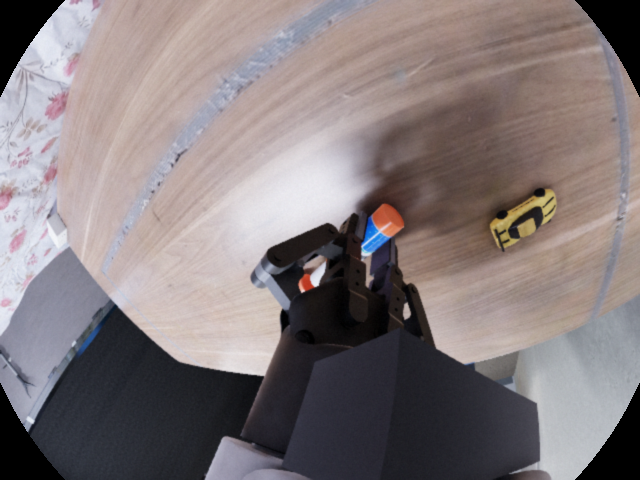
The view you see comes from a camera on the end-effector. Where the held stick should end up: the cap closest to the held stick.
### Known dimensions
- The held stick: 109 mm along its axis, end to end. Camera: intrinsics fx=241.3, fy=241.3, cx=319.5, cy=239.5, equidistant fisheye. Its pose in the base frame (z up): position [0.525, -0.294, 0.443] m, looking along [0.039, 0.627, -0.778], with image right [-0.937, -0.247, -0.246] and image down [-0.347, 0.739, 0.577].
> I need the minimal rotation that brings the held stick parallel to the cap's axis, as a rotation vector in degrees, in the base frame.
[2, -1, -14]
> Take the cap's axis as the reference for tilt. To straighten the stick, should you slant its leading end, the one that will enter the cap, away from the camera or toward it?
toward
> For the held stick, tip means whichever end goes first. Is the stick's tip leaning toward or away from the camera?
It's leaning away from the camera.
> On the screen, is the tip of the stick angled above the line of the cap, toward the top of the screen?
No
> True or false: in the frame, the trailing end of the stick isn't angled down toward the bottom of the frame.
True
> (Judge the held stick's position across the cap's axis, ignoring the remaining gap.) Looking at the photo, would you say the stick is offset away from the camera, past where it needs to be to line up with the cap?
No
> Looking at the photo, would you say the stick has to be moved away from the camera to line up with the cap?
Yes
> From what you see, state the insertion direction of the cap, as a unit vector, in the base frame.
[0.54, 0.84, 0.00]
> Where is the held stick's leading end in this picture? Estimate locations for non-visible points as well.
[318, 280]
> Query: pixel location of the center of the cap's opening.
[309, 284]
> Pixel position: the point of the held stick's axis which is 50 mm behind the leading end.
[347, 255]
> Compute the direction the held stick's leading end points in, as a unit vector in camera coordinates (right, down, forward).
[-0.53, 0.57, 0.63]
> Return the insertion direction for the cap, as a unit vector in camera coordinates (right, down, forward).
[-0.72, 0.44, 0.55]
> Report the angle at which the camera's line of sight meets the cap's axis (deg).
50°
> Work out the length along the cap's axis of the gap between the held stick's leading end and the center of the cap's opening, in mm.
15.3 mm
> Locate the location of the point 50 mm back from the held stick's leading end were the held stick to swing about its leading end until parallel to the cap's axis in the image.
[357, 262]
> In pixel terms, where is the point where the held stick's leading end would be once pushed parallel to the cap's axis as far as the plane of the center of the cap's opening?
[308, 285]
